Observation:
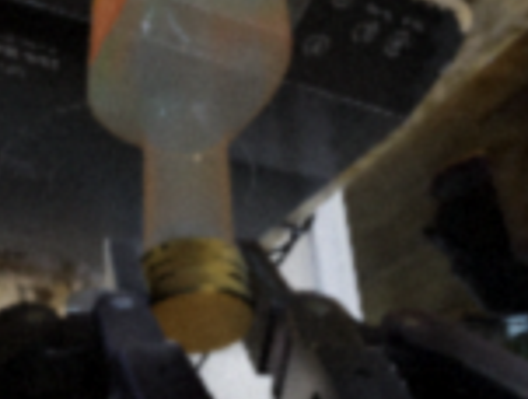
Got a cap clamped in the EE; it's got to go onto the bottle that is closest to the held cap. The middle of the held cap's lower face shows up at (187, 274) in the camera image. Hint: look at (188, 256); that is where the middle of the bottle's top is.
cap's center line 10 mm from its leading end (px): (192, 304)
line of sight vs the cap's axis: 52°
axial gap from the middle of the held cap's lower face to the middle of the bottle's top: 6.4 mm
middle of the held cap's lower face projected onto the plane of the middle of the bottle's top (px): (187, 253)
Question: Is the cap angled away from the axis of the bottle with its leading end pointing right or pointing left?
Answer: left
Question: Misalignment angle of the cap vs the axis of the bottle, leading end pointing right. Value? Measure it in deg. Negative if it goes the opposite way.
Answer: -6
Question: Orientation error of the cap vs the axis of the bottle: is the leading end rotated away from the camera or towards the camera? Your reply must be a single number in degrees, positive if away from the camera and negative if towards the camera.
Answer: +12
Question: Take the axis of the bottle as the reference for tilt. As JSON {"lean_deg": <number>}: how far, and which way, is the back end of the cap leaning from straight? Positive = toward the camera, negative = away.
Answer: {"lean_deg": 12}
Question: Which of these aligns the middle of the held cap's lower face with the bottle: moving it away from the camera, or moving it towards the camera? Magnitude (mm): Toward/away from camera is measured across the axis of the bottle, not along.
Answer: 1.8 mm away
